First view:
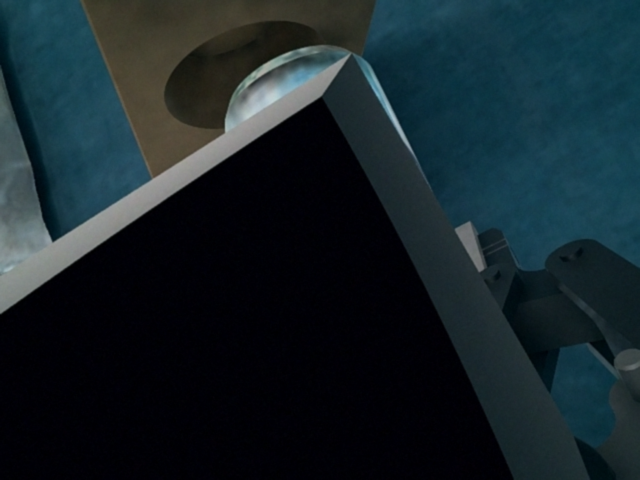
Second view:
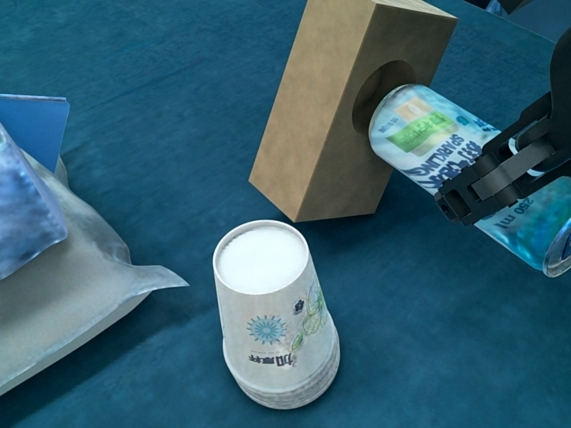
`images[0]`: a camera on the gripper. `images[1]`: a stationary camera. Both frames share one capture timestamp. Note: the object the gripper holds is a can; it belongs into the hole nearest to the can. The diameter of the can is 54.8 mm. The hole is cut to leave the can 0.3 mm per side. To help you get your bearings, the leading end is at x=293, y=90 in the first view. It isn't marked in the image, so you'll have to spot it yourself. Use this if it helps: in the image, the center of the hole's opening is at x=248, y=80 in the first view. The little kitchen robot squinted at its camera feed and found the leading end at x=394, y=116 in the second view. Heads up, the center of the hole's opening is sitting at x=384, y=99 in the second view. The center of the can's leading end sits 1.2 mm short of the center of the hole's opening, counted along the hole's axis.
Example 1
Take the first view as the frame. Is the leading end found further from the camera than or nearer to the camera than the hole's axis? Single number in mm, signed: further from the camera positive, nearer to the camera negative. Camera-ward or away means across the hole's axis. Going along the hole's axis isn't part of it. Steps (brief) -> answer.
The first view: leading end at x=293, y=90, hole at x=248, y=80
The second view: leading end at x=394, y=116, hole at x=384, y=99
Let g be the gap along the axis, d the offset away from the first view's camera, and s the offset to the right in the first view
s ≈ 12.7 mm
In the first view it looks 8.4 mm out along the axis: 0.85 g + 0.53 d - 0.02 s = 8.4
In the second view it looks 5.7 mm across the axis (down is positive): 0.85 d - 0.53 s = 5.7
Solving: g = 1.1 mm, d = 14.6 mm
Answer: 14.6
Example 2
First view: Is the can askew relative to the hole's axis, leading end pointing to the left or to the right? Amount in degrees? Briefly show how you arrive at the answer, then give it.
Leading end at x=293, y=90
10 mm back along its center line: x=303, y=114
If it were straight, that would be at x=303, y=114
The difference has a component of 0.7 px to the right
At about 2.92 px/mm, that's 0.7 / 2.92 = 0.2 mm
Its back end leans asin(0.2 / 10) = 1° that way, so its leading end points to the left
Answer: Left, 1°
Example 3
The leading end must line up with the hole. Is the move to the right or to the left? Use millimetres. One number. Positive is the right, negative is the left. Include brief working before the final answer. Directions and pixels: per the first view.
Leading end at x=293, y=90, hole at x=248, y=80
Gap along the axis ≈ 1.2 mm
Pushed straight in, it lands at x=292, y=87
Its miss has a component of 37.7 px to the right
Scale that way ≈ 2.97 px/mm
Offset = 37.7 / 2.97 = 12.7 mm
Answer: -12.7
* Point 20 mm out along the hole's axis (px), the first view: x=269, y=132
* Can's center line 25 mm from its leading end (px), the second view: x=421, y=134
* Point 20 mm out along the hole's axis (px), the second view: x=405, y=113
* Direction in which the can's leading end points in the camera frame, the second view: [-0.60, -0.54, 0.58]
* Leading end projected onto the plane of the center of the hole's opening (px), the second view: x=393, y=116
